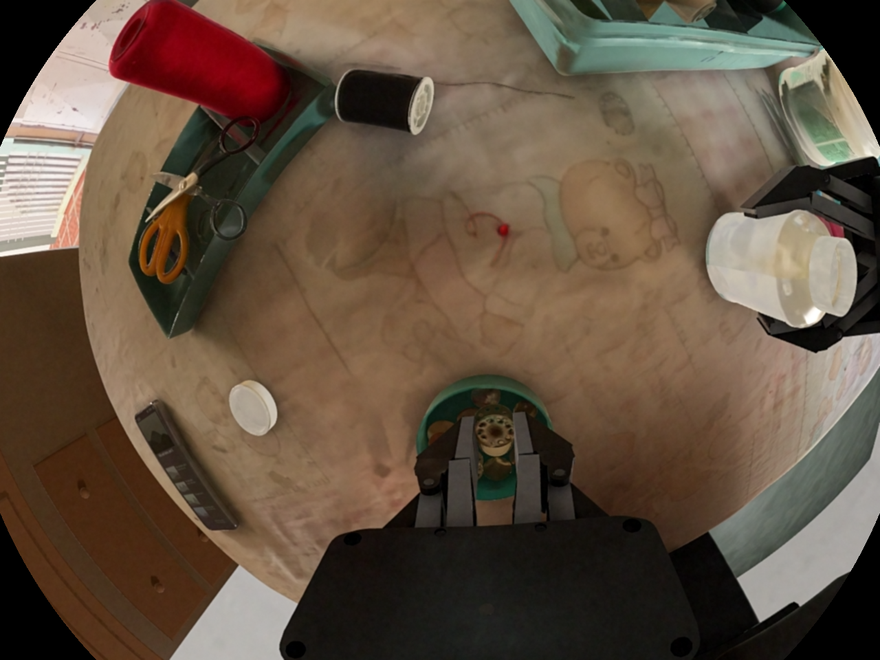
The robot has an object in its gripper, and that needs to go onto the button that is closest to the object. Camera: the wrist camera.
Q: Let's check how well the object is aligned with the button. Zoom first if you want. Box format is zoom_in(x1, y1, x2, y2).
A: zoom_in(450, 360, 550, 460)
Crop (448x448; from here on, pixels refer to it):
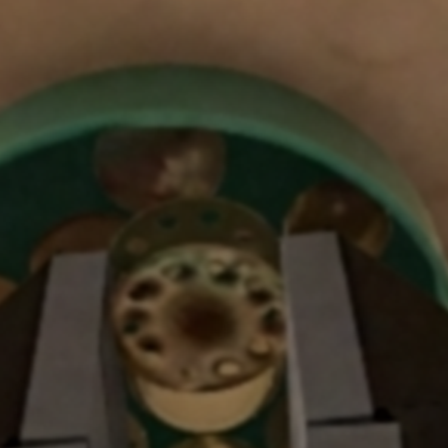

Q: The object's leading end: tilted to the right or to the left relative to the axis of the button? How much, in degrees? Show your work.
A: Leading end at (195,268)
10 mm back along its center line: (197,320)
If it were straight, that would be at (196,313)
The difference has a component of 0.6 px to the right
At about 9.12 px/mm, that's 0.6 / 9.12 = 0.1 mm
Its tail end leans asin(0.1 / 10) = 1° that way, so its leading end points to the left
Answer: left, 1°
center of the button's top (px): (159,163)
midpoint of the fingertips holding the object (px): (202,353)
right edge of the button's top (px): (226,162)
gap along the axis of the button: 29.9 mm
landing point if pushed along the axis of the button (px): (192,159)
